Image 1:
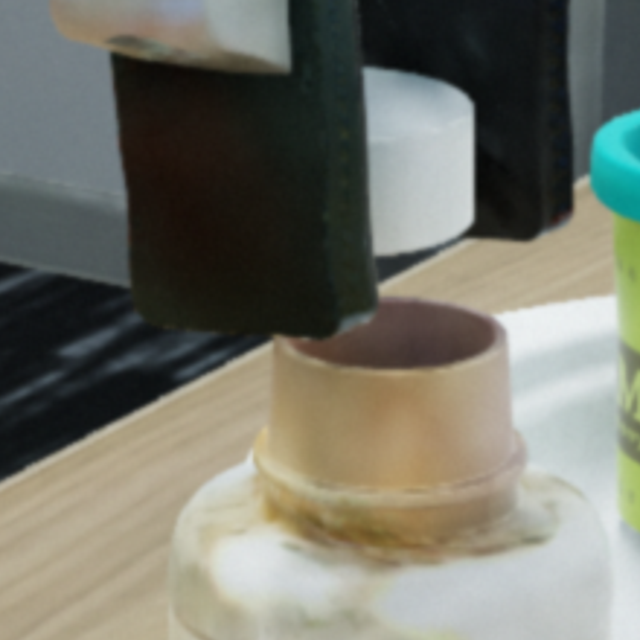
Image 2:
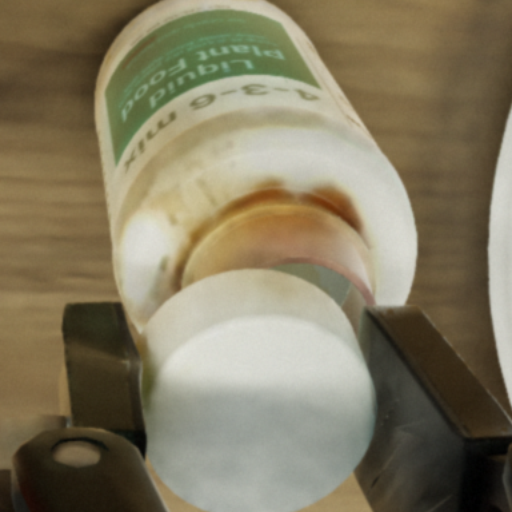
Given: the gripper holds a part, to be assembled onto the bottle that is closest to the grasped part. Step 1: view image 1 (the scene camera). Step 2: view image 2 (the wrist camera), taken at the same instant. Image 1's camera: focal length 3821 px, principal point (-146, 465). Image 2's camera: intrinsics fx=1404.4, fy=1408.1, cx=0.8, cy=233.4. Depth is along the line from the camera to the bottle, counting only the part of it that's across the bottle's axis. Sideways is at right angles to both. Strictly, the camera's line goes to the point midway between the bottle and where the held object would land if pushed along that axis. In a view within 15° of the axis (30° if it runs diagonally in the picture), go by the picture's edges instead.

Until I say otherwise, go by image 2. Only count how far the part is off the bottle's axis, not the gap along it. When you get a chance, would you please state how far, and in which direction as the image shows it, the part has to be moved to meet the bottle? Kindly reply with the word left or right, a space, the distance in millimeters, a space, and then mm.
right 7 mm

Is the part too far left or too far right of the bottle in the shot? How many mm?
Left, 7 mm

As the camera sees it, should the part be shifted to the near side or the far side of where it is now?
the far side

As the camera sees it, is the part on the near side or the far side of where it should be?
the near side

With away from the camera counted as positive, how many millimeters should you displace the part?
5 mm
